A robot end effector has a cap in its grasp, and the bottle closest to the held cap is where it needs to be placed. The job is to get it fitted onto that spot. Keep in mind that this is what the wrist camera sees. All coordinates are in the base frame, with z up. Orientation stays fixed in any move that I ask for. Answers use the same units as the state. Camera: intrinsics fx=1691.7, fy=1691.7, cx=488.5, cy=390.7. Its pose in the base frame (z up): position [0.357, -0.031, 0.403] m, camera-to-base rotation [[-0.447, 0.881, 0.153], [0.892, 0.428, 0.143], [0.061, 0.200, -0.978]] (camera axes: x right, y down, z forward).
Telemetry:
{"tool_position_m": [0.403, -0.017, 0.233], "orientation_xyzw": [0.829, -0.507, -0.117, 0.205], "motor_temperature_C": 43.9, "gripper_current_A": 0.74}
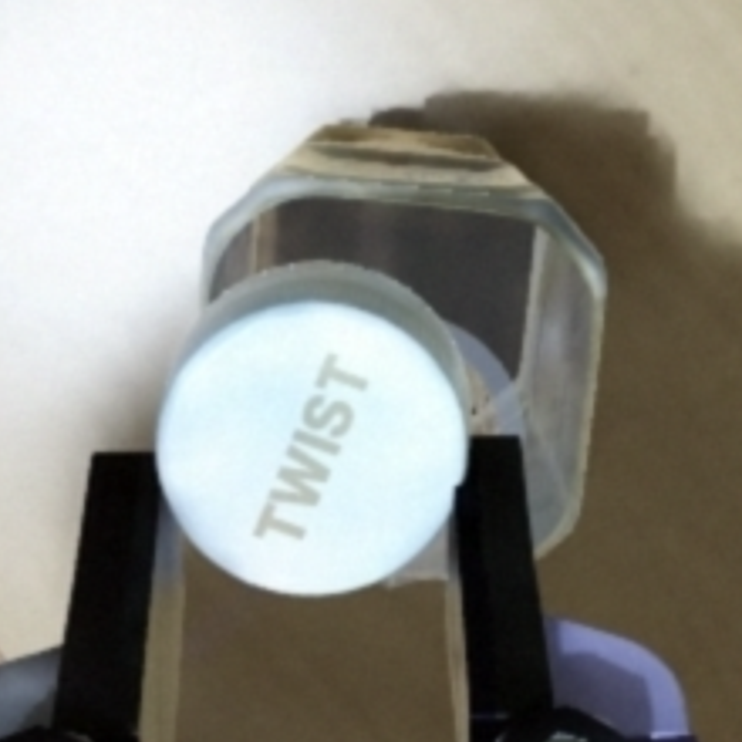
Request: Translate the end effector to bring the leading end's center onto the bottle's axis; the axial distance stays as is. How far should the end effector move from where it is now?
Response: [0.006, 0.012, 0.000]
